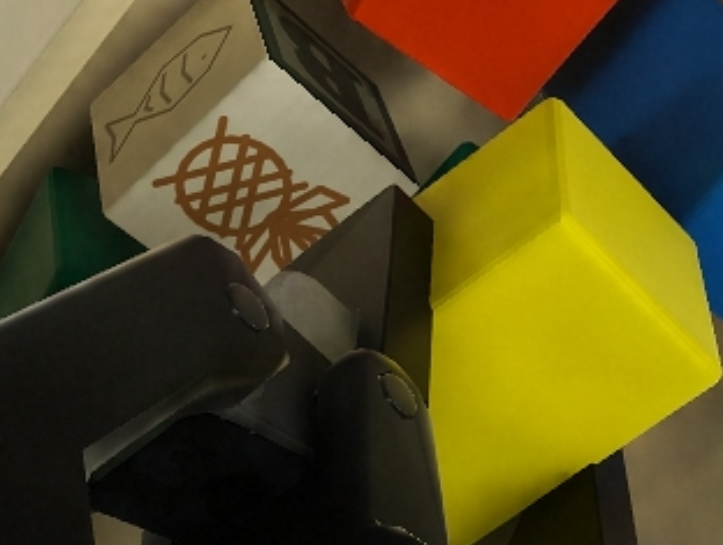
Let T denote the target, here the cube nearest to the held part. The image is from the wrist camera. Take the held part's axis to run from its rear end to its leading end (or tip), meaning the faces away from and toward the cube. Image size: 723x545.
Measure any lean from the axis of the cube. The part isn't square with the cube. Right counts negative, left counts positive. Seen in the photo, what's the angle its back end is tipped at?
13°
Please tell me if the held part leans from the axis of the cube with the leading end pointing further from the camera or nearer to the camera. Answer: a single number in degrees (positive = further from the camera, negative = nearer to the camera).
6
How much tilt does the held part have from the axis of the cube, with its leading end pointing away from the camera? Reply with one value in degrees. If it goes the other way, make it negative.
6
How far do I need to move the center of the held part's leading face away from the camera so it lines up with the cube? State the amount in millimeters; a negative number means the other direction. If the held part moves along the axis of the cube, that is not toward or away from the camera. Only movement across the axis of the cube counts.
-8.3
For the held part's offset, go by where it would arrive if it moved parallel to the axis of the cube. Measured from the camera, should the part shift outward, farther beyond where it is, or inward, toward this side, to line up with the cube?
Inward
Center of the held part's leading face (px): (441, 307)
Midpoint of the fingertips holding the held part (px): (439, 341)
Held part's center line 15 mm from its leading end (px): (440, 379)
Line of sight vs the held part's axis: 34°
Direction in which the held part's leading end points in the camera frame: [-0.06, -0.45, 0.89]
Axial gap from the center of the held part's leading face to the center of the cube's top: 23.8 mm
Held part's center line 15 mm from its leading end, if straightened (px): (472, 379)
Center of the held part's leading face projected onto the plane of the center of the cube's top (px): (398, 208)
